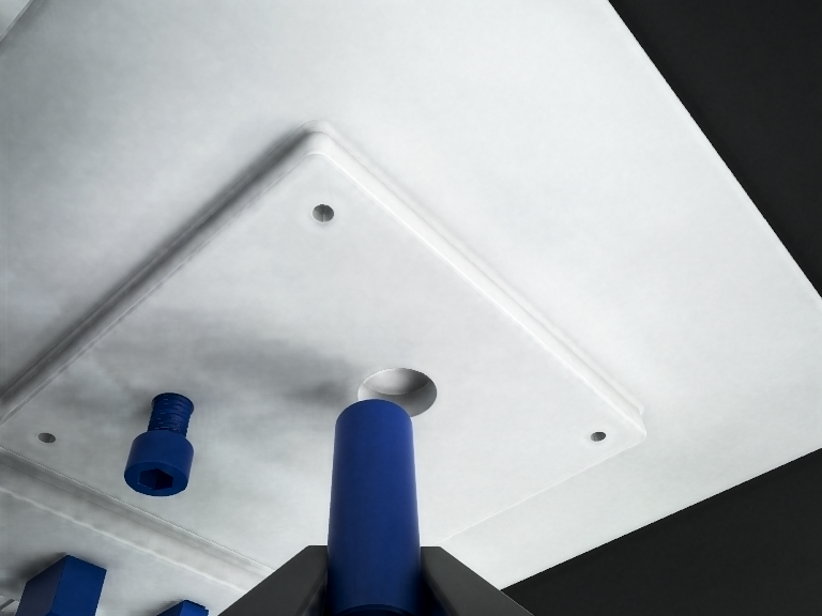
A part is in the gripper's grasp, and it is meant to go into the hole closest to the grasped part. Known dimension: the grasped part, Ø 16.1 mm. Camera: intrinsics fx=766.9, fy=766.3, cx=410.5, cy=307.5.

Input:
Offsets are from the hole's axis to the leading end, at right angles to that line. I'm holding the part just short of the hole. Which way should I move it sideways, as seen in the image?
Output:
Right.
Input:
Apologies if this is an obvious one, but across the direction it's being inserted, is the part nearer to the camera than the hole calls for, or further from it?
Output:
nearer
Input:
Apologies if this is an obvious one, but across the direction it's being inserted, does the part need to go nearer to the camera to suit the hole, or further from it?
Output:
further
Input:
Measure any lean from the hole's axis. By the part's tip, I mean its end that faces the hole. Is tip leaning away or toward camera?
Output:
away
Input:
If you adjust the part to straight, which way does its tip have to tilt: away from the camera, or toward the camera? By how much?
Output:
Toward the camera, 10.7 degrees
